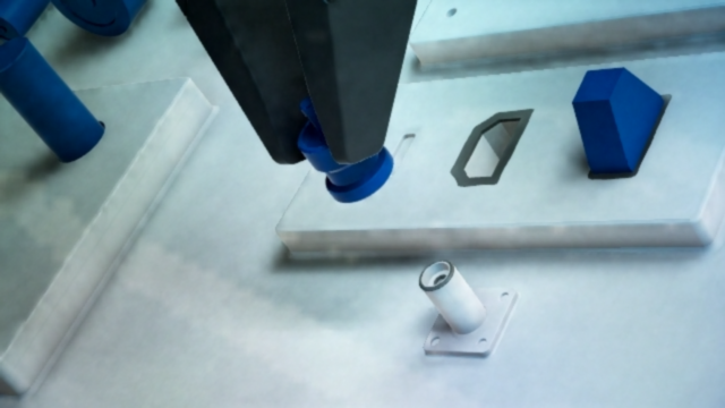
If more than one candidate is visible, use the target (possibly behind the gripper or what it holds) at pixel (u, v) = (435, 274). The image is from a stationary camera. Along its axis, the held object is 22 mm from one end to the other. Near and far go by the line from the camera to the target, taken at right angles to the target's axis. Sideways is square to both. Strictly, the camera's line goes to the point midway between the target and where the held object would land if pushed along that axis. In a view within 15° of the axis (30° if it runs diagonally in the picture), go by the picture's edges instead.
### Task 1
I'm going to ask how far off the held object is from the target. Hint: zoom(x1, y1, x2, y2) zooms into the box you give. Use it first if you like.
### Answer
zoom(240, 70, 500, 330)
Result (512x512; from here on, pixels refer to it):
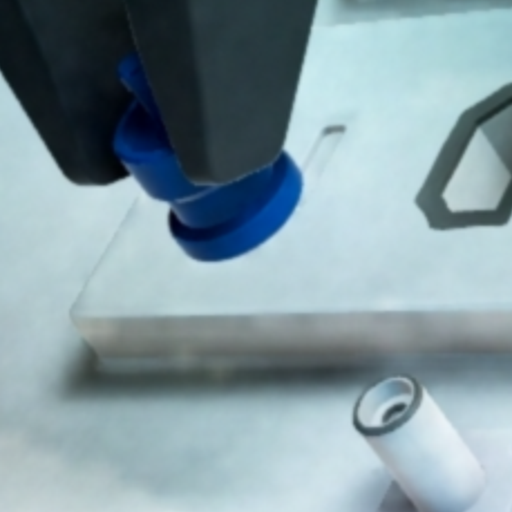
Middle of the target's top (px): x=385, y=402
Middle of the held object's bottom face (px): x=243, y=213
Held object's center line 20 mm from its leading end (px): x=141, y=76
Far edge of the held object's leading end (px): x=220, y=182
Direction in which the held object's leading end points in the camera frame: [0.50, 0.67, 0.55]
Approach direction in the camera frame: [0.50, 0.67, 0.55]
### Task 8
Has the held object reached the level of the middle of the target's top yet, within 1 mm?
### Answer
No
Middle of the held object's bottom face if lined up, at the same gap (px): x=261, y=235
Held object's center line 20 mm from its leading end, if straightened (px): x=141, y=76
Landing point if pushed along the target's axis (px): x=366, y=378
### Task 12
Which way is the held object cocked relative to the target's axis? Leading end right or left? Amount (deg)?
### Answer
0°
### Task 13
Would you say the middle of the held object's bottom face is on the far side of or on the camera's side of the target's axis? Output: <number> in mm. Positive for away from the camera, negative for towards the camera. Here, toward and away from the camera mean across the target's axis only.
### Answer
5
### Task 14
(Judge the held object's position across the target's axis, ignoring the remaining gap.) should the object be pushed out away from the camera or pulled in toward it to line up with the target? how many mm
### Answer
pulled in toward the camera, 5 mm
